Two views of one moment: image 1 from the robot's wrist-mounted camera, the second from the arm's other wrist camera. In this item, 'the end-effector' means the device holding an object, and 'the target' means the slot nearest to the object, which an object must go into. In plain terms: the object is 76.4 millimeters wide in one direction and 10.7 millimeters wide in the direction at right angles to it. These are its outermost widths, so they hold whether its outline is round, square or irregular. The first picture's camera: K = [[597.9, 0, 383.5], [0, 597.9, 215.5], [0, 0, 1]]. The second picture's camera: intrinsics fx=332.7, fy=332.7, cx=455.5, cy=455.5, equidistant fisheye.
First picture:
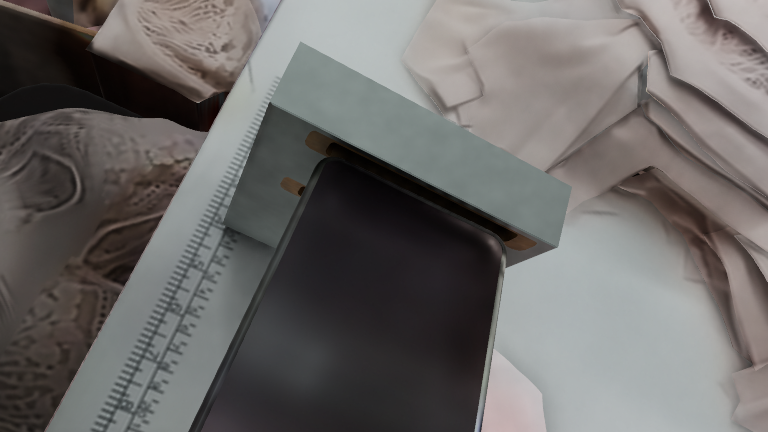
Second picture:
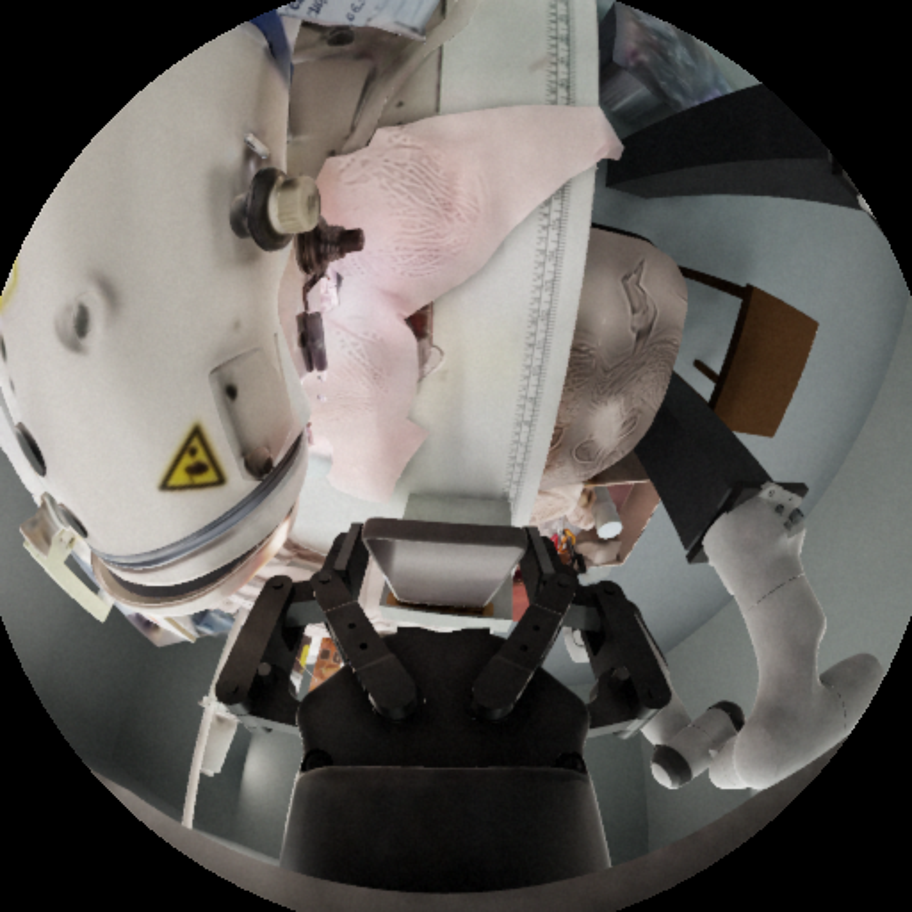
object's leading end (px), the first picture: (414, 201)
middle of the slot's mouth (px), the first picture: (423, 195)
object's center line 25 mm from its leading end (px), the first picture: (399, 253)
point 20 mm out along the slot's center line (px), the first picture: (406, 243)
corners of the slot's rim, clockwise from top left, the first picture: (332, 140), (519, 235), (503, 243), (323, 153)
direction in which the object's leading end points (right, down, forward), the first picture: [0.25, -0.72, 0.65]
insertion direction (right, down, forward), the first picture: [0.32, -0.86, 0.40]
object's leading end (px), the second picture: (441, 599)
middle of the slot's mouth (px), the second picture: (440, 604)
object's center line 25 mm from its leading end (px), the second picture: (442, 593)
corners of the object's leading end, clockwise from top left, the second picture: (402, 590), (481, 596), (481, 607), (401, 601)
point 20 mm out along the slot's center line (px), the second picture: (440, 593)
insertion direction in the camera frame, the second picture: [-0.03, 0.79, 0.61]
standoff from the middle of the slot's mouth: 1.9 mm
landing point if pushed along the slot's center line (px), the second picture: (441, 600)
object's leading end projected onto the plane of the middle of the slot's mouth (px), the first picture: (416, 197)
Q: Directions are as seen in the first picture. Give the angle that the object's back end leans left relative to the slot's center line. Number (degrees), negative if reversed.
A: -2.1
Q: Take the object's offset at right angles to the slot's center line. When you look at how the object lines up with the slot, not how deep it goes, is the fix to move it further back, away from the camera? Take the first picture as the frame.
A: No
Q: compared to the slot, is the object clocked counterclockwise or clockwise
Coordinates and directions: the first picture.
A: counterclockwise
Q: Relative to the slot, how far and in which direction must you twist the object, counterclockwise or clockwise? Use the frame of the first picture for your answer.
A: Twist it 3.4° clockwise.
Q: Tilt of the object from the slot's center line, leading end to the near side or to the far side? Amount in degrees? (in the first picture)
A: 16.4° to the far side
